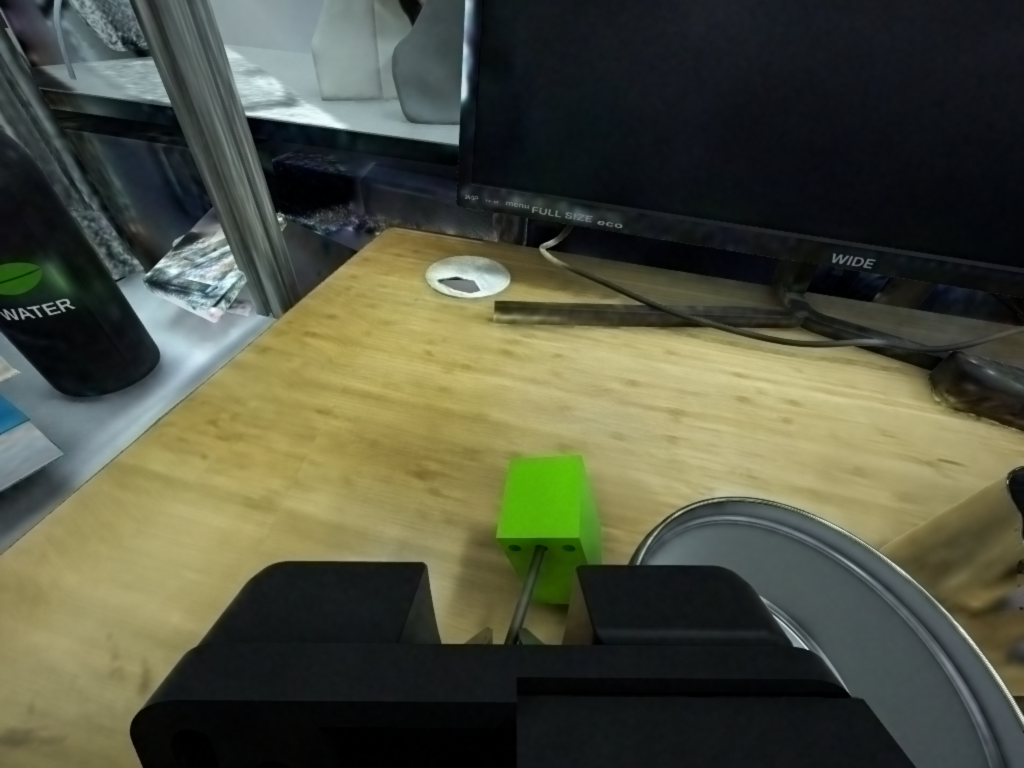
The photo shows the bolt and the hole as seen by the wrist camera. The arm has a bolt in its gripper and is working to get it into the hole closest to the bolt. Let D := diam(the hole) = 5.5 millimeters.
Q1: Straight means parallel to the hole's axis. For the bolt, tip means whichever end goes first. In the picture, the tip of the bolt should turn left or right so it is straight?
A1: left
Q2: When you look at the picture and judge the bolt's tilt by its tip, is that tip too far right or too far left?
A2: The tip is too far right.
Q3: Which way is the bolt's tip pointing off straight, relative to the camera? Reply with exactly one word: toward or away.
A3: away
